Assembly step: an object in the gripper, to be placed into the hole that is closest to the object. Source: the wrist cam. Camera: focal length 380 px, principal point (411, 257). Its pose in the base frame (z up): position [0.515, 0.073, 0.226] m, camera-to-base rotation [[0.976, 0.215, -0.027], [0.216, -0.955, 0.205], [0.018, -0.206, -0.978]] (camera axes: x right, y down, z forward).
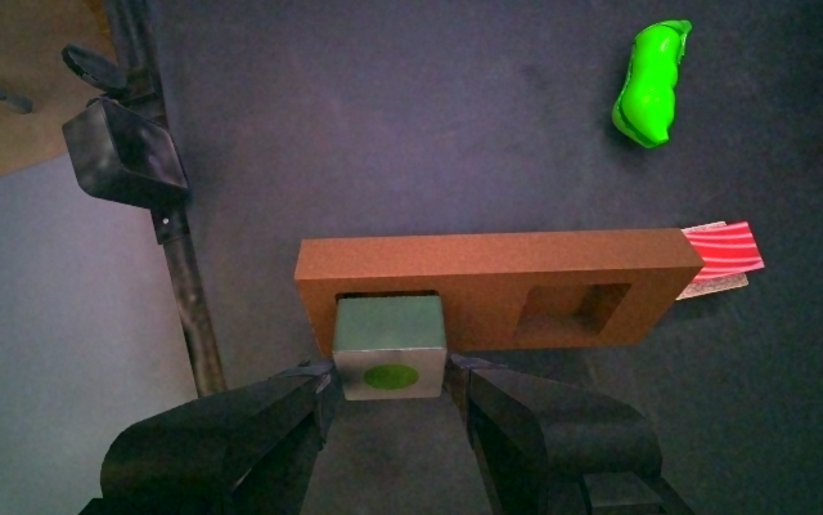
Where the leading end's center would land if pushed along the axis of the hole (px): (391, 318)
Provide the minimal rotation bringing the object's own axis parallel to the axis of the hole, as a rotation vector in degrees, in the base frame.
[1, 0, 0]
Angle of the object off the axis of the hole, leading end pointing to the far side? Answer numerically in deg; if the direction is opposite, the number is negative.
1
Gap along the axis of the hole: 3.2 mm
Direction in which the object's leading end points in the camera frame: [-0.04, -0.73, 0.68]
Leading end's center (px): (391, 325)
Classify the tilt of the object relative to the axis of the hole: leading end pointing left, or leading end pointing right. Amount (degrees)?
0 deg
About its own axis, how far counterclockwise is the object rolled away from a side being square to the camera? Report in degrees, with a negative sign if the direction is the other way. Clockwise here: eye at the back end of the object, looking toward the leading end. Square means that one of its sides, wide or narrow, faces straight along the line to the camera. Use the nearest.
2
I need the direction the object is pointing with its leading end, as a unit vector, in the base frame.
[-0.21, 0.83, -0.52]
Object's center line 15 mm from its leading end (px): (391, 360)
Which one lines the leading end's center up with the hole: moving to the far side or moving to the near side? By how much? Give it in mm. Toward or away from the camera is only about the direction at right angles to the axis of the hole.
1.6 mm to the far side
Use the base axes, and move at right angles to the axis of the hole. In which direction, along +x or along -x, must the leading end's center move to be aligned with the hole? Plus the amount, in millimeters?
0.7 mm -x
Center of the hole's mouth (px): (389, 320)
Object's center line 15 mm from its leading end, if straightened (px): (391, 360)
